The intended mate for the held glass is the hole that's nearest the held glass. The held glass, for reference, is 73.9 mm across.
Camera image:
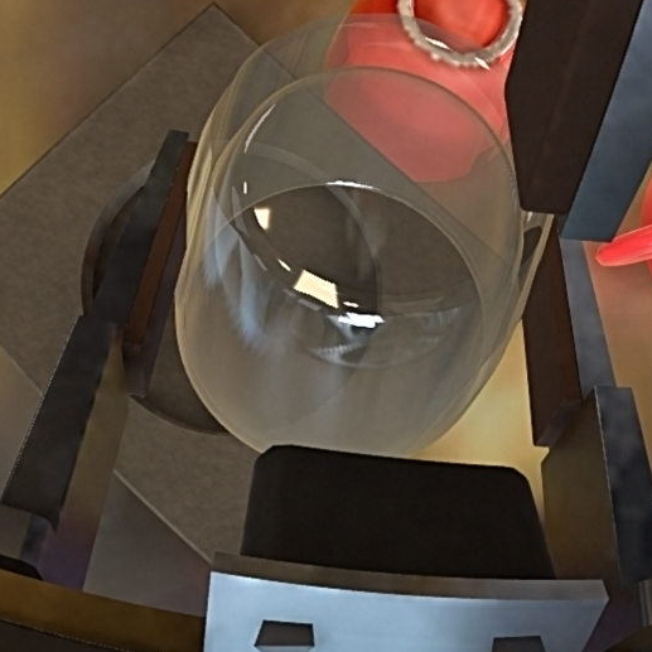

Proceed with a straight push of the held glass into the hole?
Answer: Not yet. Swing the held glass's back end 3° left and 14° down in the image, pivoting on its leading end. Shift the held glass 26 mm left and 8 mm up in the image. Then slide it straight in.
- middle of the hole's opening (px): (229, 285)
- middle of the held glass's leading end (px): (336, 317)
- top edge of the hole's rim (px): (237, 140)
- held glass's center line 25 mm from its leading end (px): (348, 279)
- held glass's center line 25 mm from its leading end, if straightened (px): (342, 308)
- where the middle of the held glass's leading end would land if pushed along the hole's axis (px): (334, 321)
